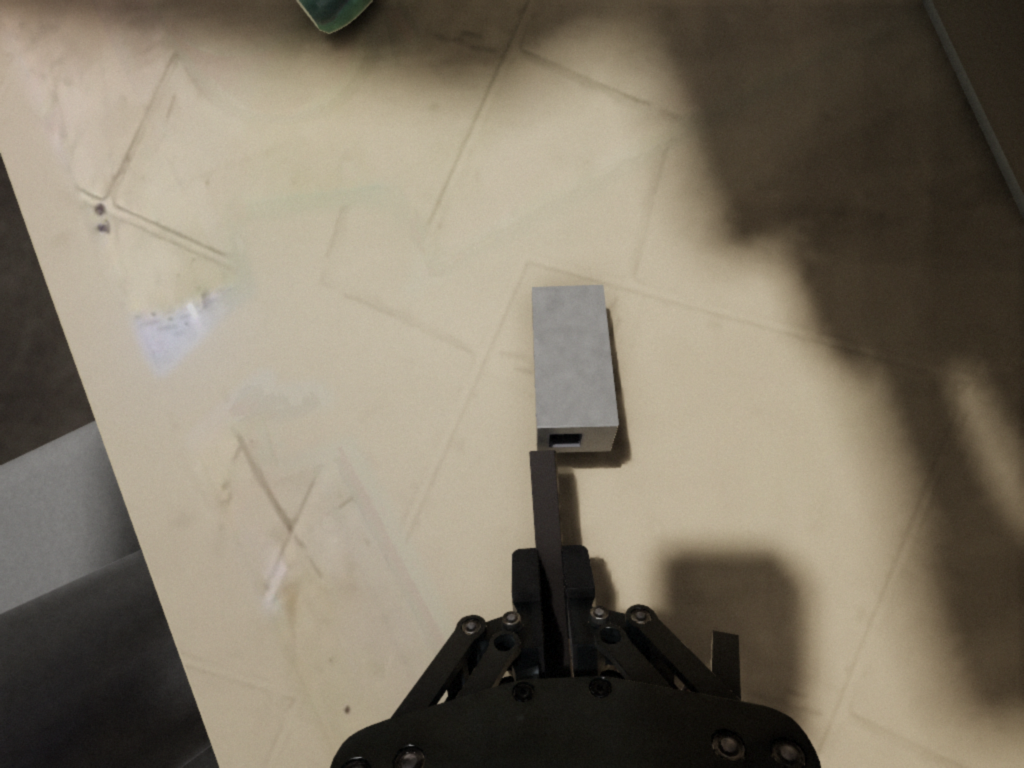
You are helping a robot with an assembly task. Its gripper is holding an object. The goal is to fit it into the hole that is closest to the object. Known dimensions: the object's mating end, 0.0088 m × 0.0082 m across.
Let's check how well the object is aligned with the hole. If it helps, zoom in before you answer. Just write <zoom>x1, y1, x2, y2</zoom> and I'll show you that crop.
<zoom>450, 390, 620, 560</zoom>
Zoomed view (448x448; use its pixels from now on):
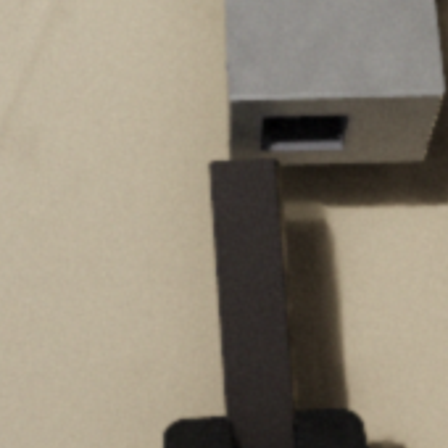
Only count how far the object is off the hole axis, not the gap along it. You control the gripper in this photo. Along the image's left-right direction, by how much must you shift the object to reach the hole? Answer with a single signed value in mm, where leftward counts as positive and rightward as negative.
-7 mm
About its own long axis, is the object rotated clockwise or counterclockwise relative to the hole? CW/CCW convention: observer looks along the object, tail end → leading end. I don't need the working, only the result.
counterclockwise
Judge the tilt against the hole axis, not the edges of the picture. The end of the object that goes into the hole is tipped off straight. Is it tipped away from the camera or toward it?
toward
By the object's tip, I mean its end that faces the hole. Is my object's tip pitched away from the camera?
No.
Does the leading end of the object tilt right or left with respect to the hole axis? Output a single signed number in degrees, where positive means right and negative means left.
-0.5
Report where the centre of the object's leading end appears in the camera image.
(245, 159)
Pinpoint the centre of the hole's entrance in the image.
(303, 133)
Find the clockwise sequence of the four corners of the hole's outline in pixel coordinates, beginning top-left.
(262, 117), (349, 115), (342, 149), (260, 151)
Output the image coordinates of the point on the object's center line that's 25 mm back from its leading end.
(257, 378)
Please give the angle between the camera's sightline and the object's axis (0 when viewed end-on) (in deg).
89.4°
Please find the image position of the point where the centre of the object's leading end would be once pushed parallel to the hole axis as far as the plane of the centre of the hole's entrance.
(244, 138)
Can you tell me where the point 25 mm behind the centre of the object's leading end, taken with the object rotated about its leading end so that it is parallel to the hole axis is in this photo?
(253, 374)
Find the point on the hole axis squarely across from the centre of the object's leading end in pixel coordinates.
(305, 155)
